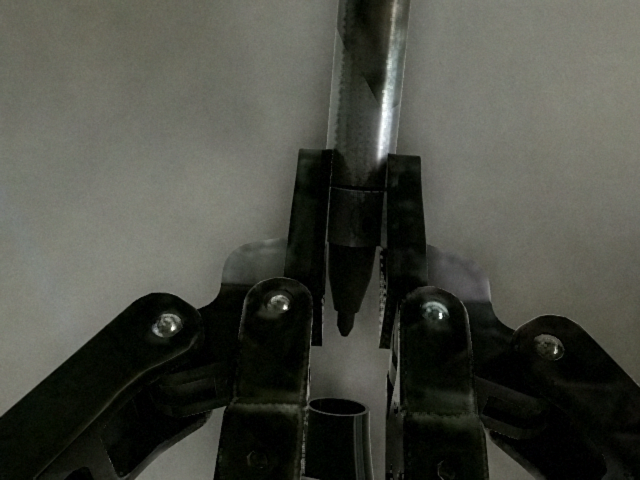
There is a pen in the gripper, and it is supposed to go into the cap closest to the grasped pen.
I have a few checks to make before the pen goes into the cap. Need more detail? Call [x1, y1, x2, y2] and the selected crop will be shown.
[220, 220, 450, 450]
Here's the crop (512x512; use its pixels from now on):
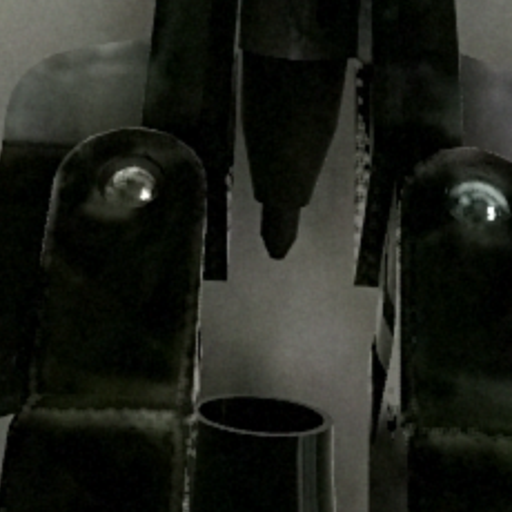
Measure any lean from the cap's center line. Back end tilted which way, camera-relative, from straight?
Toward the camera.
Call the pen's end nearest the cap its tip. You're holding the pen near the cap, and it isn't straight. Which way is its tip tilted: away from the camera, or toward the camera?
away
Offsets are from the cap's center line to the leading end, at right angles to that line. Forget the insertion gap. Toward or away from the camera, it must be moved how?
Away from the camera
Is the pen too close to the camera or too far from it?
Too close
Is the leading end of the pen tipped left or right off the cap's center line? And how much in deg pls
0 degrees
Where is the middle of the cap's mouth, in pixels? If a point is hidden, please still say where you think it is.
[261, 414]
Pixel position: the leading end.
[276, 259]
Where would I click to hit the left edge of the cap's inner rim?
[198, 408]
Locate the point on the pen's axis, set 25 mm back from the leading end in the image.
[297, 30]
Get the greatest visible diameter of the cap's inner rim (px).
126 px
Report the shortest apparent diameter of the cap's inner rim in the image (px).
34 px
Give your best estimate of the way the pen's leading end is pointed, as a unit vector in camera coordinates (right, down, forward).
[-0.08, 0.97, 0.23]
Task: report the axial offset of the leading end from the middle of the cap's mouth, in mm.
17 mm
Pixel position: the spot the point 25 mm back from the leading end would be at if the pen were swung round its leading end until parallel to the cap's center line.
[296, 24]
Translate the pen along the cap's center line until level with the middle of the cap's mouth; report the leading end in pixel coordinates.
[263, 422]
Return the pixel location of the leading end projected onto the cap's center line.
[274, 254]
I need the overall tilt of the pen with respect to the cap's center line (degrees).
11 degrees
